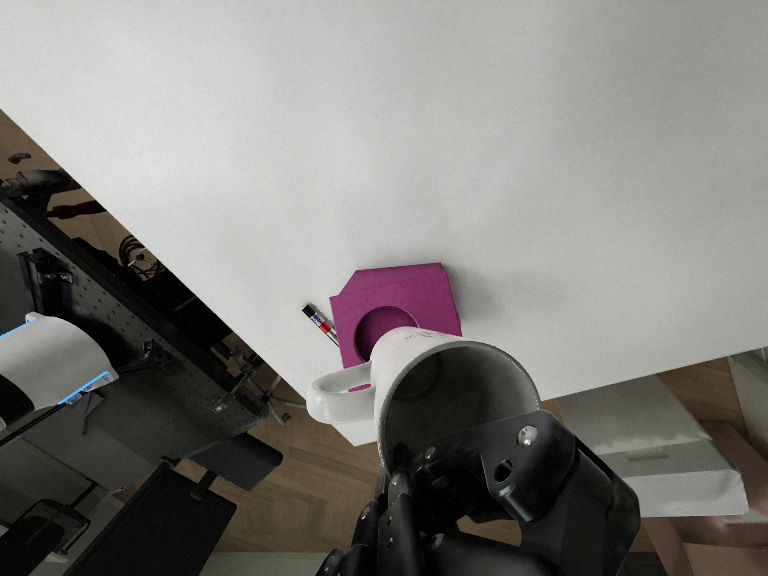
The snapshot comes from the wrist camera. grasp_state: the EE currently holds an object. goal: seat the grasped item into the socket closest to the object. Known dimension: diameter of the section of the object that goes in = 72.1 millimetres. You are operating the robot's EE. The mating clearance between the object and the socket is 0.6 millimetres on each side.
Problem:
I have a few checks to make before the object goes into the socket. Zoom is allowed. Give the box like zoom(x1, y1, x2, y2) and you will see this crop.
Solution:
zoom(310, 250, 500, 440)
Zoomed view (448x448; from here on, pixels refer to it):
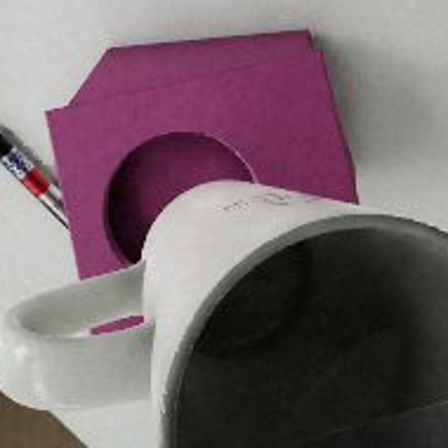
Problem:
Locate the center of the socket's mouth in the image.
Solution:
(182, 211)
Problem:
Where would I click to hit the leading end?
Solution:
(226, 267)
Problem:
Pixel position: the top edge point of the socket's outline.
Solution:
(182, 130)
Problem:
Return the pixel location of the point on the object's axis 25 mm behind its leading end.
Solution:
(242, 284)
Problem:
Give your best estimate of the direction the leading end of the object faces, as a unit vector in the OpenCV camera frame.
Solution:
[-0.14, 0.03, 0.99]
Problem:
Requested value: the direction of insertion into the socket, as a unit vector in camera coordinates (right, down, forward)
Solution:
[0.02, 0.08, 1.00]
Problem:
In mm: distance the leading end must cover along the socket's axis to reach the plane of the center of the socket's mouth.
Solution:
Can't tell exactly from nearly end-on: roughly 27 to 58 mm. A side view would help.
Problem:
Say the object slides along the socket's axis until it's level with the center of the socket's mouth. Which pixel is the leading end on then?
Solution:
(222, 253)
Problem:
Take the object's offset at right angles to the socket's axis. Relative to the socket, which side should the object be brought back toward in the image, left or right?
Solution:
Left
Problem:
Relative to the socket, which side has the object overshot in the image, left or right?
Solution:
Right
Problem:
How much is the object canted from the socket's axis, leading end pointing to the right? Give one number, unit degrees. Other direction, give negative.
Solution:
-9.2
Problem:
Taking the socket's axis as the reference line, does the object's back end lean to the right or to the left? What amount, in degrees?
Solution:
Right, 9.2°
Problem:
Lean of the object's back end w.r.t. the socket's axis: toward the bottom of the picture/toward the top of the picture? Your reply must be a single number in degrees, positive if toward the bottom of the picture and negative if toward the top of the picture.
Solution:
2.9
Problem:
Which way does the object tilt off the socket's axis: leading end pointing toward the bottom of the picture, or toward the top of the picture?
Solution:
Up
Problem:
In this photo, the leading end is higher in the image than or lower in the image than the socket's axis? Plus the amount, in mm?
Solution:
Lower, 18.9 mm
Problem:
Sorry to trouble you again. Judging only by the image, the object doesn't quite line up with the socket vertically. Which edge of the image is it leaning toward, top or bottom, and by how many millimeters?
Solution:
Bottom, 18.9 mm
